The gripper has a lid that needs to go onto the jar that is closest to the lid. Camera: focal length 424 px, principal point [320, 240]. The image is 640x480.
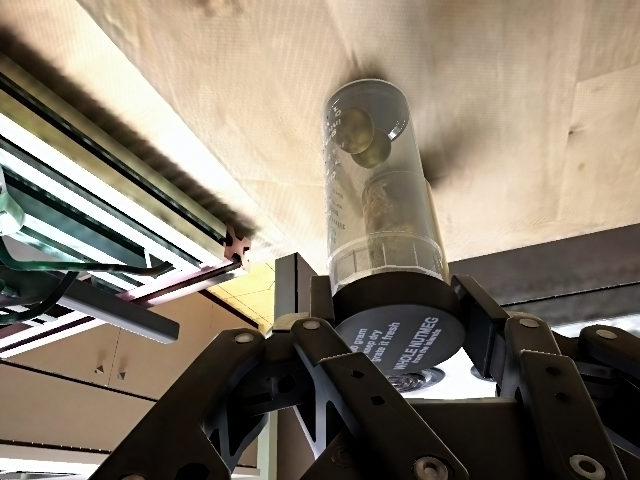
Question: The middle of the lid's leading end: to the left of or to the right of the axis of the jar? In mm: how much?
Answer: 0.4 mm right
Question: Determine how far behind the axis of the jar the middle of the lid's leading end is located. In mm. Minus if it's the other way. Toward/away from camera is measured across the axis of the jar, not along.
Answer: +0.4
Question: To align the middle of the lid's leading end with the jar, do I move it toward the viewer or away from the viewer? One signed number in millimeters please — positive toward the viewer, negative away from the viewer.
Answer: +0.4
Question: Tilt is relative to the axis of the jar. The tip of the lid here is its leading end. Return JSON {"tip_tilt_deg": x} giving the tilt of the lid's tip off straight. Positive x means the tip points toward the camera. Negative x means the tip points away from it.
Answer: {"tip_tilt_deg": -11}
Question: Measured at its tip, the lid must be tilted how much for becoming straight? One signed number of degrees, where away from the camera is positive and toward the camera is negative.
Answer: -11°
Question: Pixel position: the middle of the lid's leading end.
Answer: [391, 312]
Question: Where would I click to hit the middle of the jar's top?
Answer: [387, 292]
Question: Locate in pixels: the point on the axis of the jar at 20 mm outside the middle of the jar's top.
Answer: [394, 342]
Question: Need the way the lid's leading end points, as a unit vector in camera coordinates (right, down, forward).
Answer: [0.00, -0.73, 0.69]
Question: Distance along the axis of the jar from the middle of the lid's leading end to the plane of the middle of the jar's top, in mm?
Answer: 8.3 mm
